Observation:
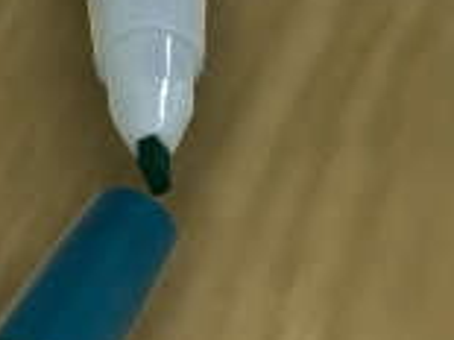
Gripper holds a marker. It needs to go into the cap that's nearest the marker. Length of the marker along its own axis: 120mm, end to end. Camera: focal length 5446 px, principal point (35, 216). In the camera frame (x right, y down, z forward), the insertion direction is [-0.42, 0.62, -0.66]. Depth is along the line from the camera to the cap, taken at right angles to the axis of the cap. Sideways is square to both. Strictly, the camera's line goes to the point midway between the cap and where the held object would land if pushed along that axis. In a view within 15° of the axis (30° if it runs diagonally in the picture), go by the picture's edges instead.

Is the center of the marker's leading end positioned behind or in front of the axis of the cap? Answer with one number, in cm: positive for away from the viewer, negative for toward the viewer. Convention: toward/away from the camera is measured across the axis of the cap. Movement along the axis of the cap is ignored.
-0.06

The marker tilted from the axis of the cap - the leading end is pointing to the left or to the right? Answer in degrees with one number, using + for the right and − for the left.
24.5

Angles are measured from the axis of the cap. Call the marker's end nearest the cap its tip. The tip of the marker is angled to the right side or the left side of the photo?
It is angled to the right side.
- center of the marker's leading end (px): (157, 188)
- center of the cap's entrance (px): (133, 225)
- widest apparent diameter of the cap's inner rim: 92 px
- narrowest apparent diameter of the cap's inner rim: 62 px
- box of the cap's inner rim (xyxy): [91, 189, 175, 261]
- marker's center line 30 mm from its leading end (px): (151, 41)
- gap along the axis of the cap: 0.79 cm
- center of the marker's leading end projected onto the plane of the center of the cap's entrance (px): (135, 222)
